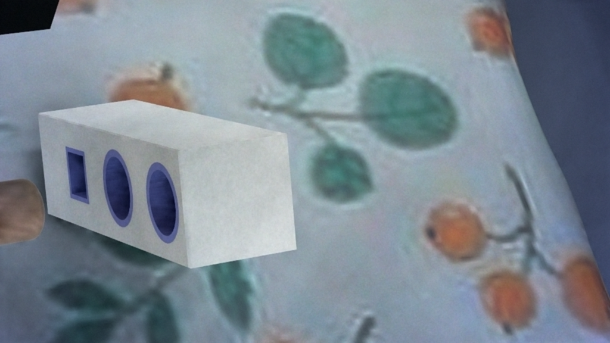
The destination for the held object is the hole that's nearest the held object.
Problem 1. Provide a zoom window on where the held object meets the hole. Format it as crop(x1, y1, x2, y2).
crop(0, 100, 210, 310)
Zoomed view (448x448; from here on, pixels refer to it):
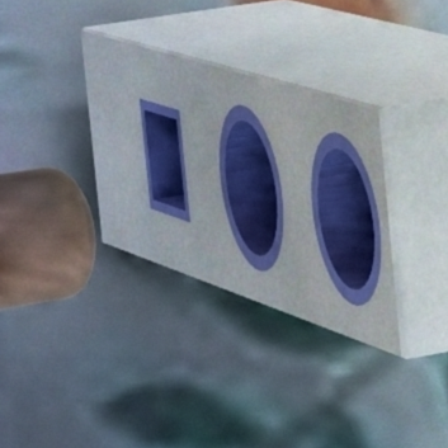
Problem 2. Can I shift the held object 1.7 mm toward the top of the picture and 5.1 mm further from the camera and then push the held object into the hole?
Yes. It's already straight, so go ahead.
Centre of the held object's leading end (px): (87, 227)
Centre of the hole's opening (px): (250, 188)
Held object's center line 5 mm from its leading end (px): (50, 233)
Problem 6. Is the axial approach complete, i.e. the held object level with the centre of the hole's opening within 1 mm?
No
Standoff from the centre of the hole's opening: 24.9 mm
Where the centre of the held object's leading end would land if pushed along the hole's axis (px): (266, 198)
